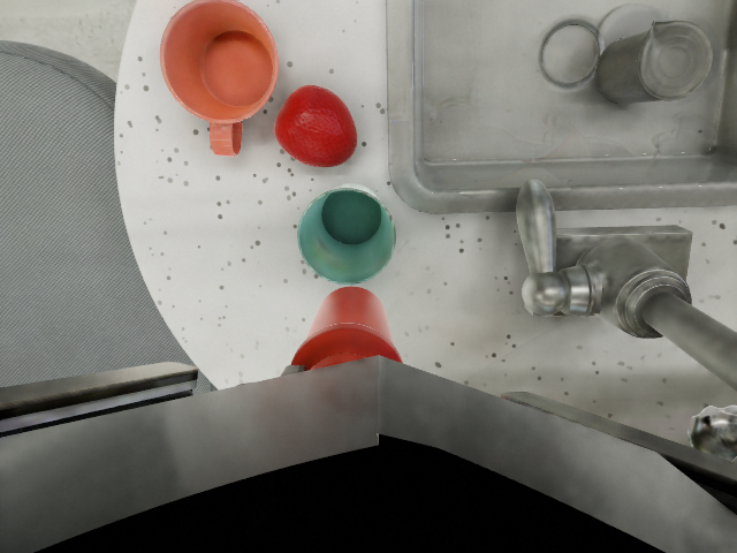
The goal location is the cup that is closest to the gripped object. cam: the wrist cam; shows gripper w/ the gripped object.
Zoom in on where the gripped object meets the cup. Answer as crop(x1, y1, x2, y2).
crop(260, 100, 640, 480)
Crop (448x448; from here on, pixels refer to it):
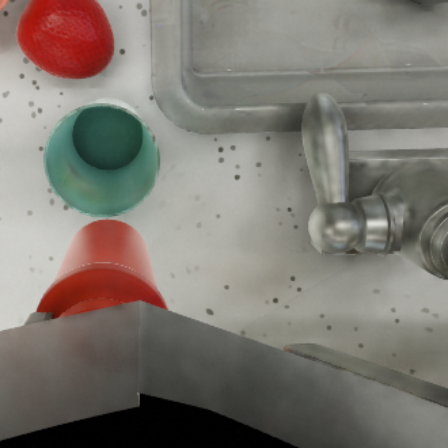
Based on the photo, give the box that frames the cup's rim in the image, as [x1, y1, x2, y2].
[46, 107, 156, 215]
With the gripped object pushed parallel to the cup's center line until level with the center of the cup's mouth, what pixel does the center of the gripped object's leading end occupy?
[110, 232]
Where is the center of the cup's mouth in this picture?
[101, 162]
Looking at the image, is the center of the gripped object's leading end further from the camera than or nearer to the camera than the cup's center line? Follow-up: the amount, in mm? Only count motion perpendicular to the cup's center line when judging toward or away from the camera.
further, 29.7 mm
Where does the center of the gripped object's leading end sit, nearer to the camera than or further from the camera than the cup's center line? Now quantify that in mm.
further, 29.7 mm
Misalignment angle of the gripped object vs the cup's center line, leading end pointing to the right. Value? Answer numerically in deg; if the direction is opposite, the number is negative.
0
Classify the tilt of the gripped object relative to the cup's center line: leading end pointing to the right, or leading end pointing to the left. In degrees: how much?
0°
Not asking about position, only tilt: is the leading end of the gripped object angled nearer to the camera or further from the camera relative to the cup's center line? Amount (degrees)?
further, 4°
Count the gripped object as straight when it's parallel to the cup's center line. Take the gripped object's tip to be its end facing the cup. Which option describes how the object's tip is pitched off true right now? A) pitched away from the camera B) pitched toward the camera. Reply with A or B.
A
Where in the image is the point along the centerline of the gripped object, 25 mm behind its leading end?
[106, 278]
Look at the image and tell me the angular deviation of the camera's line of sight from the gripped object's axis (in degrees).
16°
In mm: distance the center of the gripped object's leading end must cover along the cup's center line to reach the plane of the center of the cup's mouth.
Unclear when looking along the axis: probably 16 to 43 mm. A look from the side would settle it.
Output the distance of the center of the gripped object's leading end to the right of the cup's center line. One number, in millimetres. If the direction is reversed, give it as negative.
7.8
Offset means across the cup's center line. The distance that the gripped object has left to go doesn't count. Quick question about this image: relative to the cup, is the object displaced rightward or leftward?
It's displaced rightward.
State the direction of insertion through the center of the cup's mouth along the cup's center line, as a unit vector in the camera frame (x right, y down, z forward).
[0.01, -0.28, 0.96]
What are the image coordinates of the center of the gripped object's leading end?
[107, 258]
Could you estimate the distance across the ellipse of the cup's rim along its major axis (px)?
111 px
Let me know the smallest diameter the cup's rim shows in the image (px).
108 px
